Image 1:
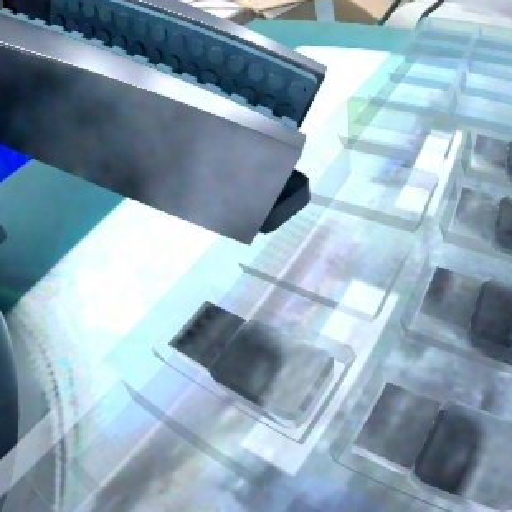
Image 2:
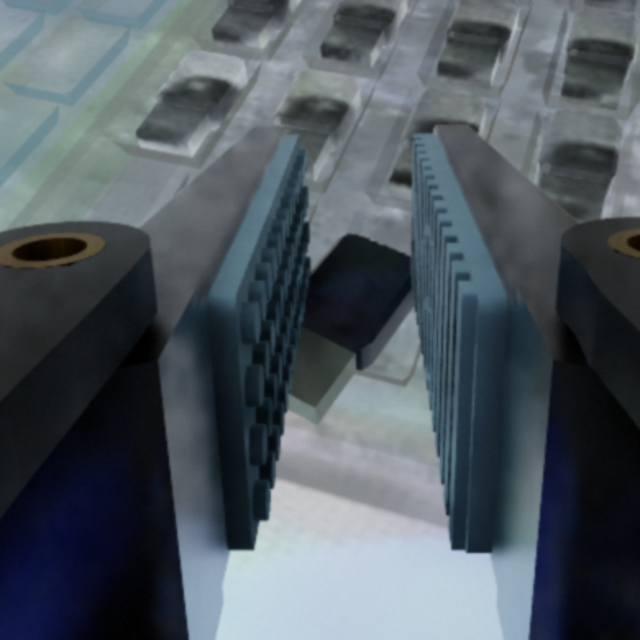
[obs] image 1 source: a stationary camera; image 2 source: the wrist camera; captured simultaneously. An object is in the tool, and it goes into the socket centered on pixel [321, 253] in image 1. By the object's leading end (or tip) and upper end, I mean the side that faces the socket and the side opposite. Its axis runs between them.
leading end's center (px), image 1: (244, 192)
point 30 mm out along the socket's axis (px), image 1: (311, 130)
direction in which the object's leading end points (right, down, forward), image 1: [0.21, 0.77, 0.61]
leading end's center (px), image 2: (337, 337)
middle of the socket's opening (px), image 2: (382, 285)
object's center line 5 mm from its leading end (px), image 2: (336, 316)
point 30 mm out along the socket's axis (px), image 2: (381, 152)
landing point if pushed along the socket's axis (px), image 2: (340, 373)
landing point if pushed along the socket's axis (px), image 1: (251, 225)

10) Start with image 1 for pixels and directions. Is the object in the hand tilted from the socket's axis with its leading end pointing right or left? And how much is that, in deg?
left, 1°

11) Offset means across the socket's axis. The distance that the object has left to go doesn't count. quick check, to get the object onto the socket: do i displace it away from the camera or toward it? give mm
toward the camera, 12 mm

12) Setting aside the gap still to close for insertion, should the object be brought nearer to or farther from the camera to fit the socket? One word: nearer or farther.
nearer

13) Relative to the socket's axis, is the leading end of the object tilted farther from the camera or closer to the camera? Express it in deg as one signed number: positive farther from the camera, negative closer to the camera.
1

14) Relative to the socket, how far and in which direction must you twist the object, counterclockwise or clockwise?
Twist it 14° counterclockwise.

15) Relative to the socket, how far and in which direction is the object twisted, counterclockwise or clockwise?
It's twisted 14° clockwise.

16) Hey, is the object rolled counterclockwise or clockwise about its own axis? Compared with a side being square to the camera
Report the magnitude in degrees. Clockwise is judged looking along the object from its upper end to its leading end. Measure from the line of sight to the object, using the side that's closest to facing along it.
counterclockwise, 34°

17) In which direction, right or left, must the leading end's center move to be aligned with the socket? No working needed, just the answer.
right
